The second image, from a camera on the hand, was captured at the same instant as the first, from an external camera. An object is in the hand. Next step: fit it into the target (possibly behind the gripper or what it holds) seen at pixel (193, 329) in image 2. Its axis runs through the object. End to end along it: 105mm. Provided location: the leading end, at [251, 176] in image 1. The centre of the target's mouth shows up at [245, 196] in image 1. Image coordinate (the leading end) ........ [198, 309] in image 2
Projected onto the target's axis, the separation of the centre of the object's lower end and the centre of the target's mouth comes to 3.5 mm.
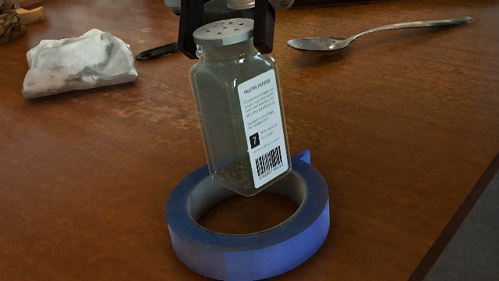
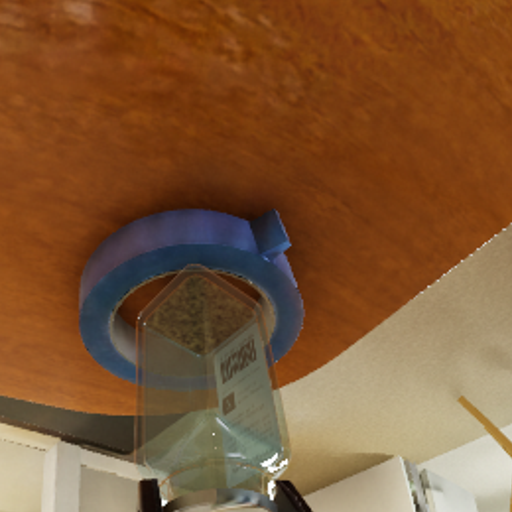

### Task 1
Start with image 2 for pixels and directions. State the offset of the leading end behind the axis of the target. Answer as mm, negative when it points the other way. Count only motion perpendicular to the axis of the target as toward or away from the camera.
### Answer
-17
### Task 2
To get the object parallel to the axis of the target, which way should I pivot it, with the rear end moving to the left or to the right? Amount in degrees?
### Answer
1° right
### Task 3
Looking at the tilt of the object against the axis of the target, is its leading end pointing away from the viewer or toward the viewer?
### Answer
Away
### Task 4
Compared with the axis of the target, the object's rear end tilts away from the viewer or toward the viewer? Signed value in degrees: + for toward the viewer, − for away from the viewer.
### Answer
5
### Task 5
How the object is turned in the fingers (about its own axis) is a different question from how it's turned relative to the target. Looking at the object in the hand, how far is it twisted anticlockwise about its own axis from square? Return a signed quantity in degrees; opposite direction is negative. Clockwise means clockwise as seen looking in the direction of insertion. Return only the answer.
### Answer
-33
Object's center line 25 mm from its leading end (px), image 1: [245, 143]
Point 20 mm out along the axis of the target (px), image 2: [196, 362]
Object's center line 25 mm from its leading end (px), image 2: [202, 348]
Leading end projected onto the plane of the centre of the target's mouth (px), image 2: [198, 304]
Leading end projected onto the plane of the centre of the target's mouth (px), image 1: [252, 180]
